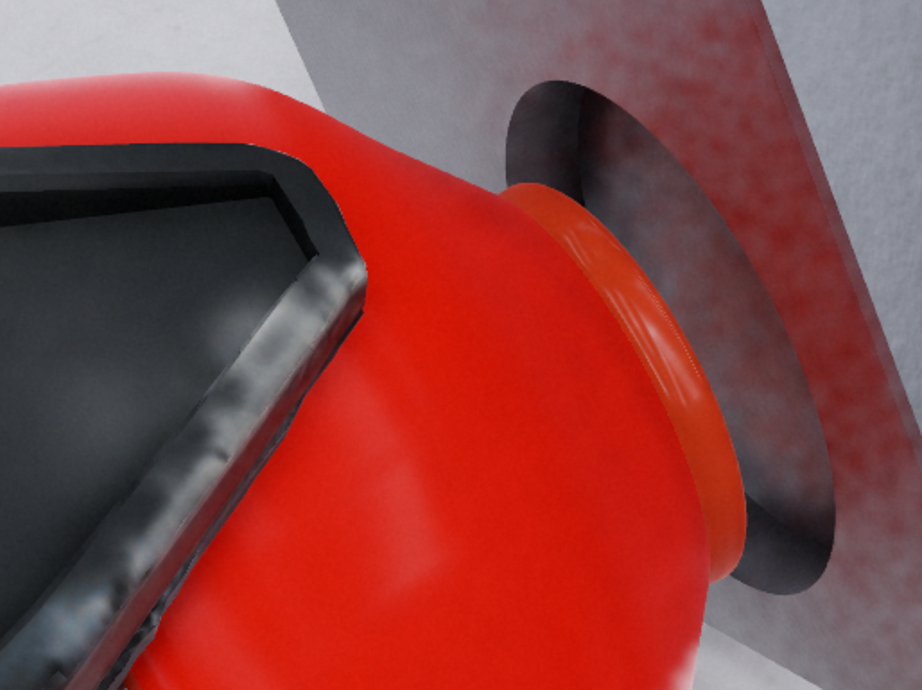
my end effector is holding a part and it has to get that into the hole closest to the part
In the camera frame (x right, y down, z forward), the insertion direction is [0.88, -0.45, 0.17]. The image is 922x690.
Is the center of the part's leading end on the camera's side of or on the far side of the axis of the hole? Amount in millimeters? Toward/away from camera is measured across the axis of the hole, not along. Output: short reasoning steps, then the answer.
Leading end at (615, 381), hole at (649, 346)
Gap along the axis ≈ 4.1 mm
Pushed straight in, it lands at (646, 364)
Its miss has a component of 11.6 px away from the camera
Scale that way ≈ 3.23 px/mm
Offset = 11.6 / 3.23 = 3.6 mm
Answer: far side, 3.6 mm
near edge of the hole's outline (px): (763, 284)
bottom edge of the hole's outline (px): (783, 595)
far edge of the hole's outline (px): (575, 386)
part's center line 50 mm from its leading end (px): (217, 592)
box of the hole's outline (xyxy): [505, 81, 835, 594]
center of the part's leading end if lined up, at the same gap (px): (617, 362)
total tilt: 0 deg
